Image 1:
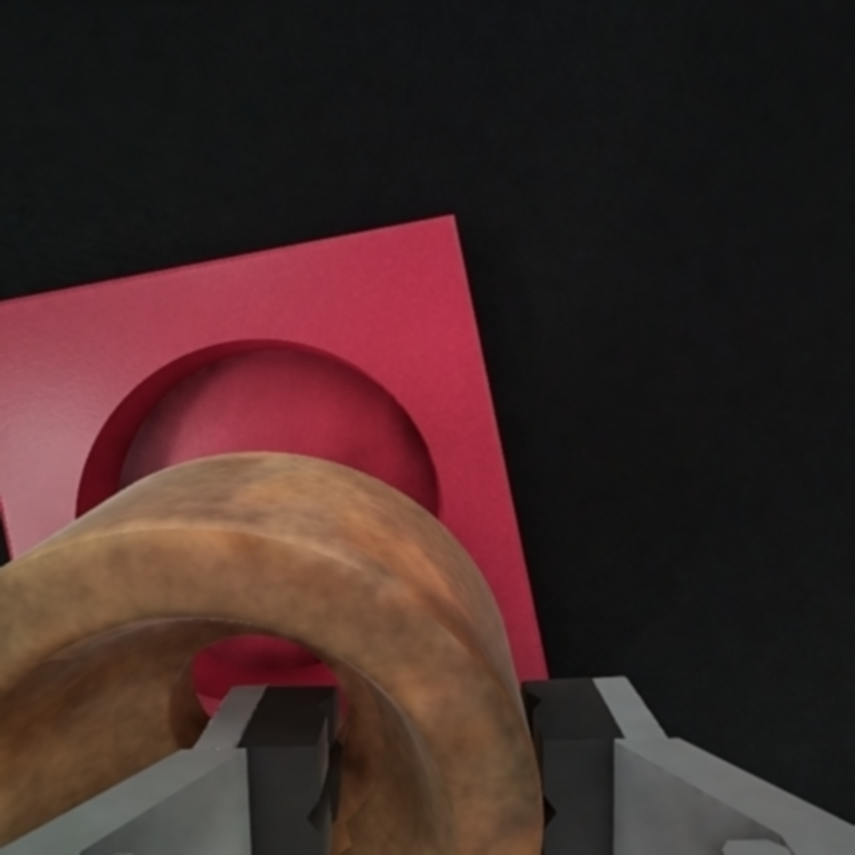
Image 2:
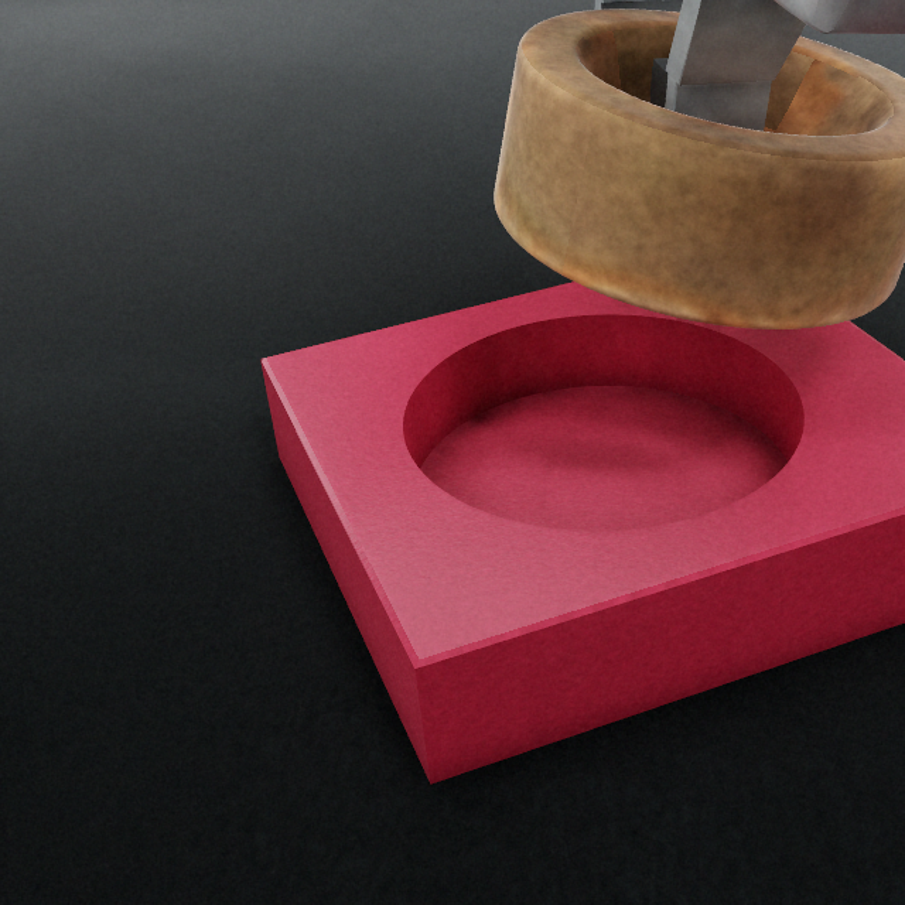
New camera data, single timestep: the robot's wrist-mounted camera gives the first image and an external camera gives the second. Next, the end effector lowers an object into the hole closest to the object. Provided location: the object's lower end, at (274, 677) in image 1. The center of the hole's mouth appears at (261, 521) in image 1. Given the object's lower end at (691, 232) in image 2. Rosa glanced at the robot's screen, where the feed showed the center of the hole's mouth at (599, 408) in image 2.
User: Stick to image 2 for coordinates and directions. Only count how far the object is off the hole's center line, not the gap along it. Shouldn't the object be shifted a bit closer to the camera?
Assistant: Yes
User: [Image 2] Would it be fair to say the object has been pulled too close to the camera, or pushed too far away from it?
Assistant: pushed
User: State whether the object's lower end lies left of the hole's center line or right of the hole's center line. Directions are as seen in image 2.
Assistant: Right
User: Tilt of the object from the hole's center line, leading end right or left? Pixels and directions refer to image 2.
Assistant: Left
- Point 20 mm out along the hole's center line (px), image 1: (235, 538)
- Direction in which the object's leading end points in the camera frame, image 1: [0.00, -0.21, 0.98]
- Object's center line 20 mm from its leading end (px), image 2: (718, 133)
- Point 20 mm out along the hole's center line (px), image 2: (597, 320)
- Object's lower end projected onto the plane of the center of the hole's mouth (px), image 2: (688, 370)
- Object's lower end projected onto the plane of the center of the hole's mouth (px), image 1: (304, 618)
